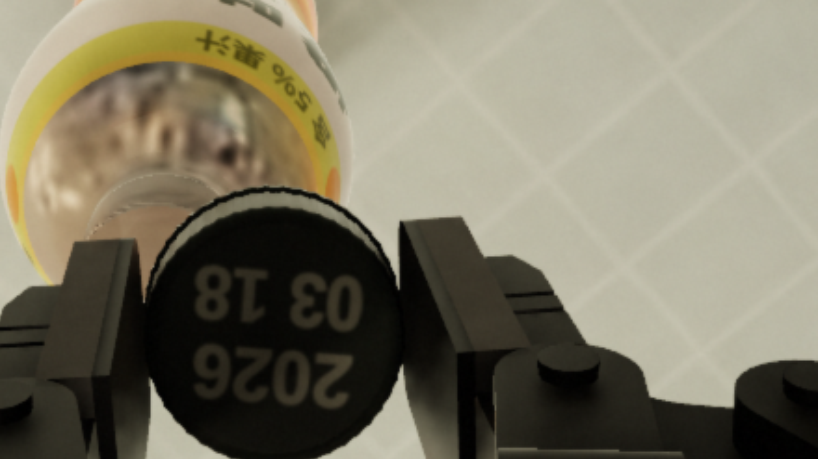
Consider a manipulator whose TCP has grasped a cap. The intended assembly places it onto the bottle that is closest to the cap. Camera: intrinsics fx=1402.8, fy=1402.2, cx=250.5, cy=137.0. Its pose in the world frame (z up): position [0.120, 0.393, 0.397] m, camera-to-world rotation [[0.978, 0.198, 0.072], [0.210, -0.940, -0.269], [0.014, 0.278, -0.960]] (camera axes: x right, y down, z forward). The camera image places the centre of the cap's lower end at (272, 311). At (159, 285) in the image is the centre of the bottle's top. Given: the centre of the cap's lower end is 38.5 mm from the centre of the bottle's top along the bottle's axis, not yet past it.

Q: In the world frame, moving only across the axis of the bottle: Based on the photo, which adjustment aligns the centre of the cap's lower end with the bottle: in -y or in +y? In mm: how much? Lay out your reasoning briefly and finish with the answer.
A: Move right ≈ -15.0 mm, along [0.99, 0.17, 0.00]
Move away from the camera ≈ 12.9 mm, along [0.17, -0.99, 0.00]
y: -15.0 × 0.17 + 12.9 × -0.99 = -15.3 mm
Answer: 15.3 mm -y
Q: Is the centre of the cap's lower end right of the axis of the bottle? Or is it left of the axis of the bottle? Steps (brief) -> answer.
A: Leading end at (272, 311), bottle at (159, 285)
Gap along the axis ≈ 38.5 mm
Pushed straight on, it lands at (264, 206)
Its miss has a component of 101.7 px right
Scale that way ≈ 6.79 px/mm
Offset = 101.7 / 6.79 = 15.0 mm
Answer: right
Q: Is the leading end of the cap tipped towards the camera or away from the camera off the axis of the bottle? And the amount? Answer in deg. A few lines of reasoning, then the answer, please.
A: Leading end at (272, 311)
10 mm back along its center line: (274, 326)
If it were straight, that would be at (274, 346)
The difference has a component of 18.9 px towards the camera
At about 8.17 px/mm, that's 18.9 / 8.17 = 2.3 mm
Its tail end leans asin(2.3 / 10) = 13° that way, so its leading end points away from the camera
Answer: 13 deg away
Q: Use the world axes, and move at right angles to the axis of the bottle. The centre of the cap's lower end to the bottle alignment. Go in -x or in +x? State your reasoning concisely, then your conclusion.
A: Move right ≈ -15.0 mm, along [0.99, 0.17, 0.00]
Move away from the camera ≈ 12.9 mm, along [0.17, -0.99, 0.00]
x: -15.0 × 0.99 + 12.9 × 0.17 = -12.7 mm
Answer: -x
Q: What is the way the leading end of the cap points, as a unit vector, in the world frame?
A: [0.05, -0.23, -0.97]
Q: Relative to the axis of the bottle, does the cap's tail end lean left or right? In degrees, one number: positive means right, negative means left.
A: -1
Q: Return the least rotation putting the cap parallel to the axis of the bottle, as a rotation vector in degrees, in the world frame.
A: [13, 3, 0]
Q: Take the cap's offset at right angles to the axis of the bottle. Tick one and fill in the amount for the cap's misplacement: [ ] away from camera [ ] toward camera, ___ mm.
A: Toward camera, 12.9 mm
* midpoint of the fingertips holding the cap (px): (274, 331)
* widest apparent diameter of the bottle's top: 168 px
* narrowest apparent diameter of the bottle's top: 155 px
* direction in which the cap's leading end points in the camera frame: [-0.01, -0.05, 1.00]
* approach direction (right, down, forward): [-0.01, -0.28, 0.96]
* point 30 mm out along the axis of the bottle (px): (148, 374)
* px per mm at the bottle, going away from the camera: 6.3
